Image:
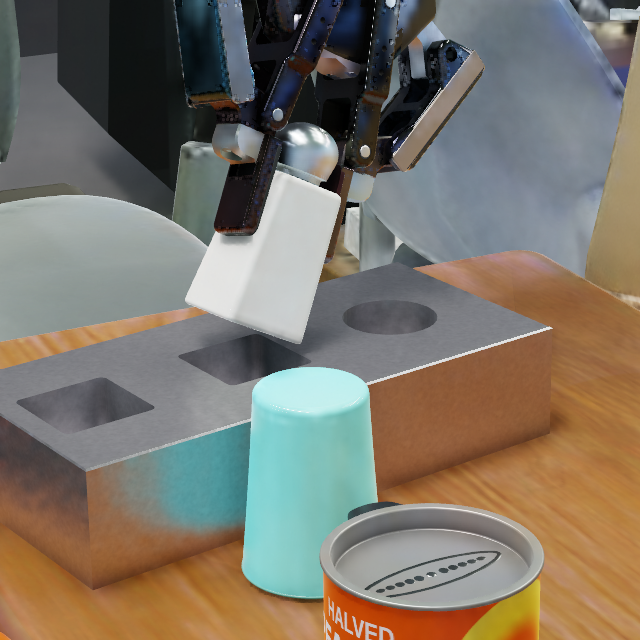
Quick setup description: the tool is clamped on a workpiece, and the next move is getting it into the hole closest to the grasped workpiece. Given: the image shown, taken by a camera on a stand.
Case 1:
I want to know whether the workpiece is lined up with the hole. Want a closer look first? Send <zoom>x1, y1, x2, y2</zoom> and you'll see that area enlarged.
<zoom>70, 20, 450, 400</zoom>
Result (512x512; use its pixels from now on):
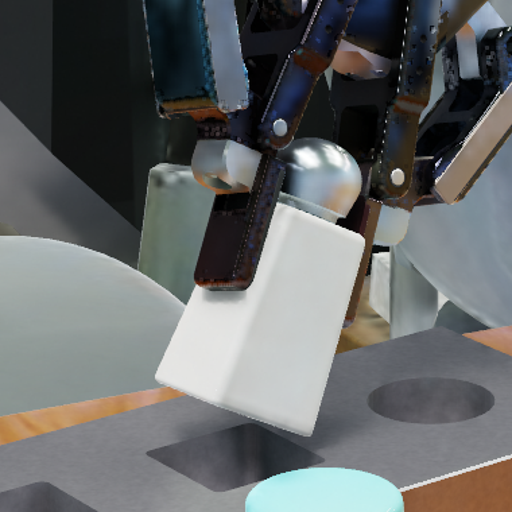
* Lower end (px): (231, 409)
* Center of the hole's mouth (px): (235, 456)
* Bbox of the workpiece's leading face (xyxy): [150, 379, 313, 439]
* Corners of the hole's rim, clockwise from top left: (142, 452), (251, 421), (329, 460), (217, 493)
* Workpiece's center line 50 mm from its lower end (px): (293, 240)
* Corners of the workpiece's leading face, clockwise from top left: (150, 379), (247, 413), (313, 439), (214, 405)
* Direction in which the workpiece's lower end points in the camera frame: [-0.34, 0.94, 0.01]
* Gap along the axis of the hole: 10.9 mm
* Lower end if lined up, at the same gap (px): (234, 420)
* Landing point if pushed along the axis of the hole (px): (232, 445)
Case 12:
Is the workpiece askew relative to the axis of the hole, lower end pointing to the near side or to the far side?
Near side
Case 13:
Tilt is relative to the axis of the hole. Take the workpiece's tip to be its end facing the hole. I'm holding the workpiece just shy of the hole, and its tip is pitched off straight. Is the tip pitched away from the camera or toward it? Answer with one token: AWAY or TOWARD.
TOWARD
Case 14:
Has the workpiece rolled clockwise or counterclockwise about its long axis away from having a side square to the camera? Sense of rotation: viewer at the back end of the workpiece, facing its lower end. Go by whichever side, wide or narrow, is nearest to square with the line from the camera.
Counterclockwise
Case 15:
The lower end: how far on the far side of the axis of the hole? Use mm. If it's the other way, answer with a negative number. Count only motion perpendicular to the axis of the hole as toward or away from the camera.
8.2
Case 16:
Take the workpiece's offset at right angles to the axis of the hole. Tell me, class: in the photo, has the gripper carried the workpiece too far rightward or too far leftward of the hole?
It has carried it too far leftward.
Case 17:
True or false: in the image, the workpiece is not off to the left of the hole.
False
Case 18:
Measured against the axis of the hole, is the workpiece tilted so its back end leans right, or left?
Right
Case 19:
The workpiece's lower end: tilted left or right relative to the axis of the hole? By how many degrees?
Left, 22°
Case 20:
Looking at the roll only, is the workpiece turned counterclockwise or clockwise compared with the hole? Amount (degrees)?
Clockwise, 4°
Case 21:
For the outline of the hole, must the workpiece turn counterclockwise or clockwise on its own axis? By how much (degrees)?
Counterclockwise, 4°
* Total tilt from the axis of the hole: 29°
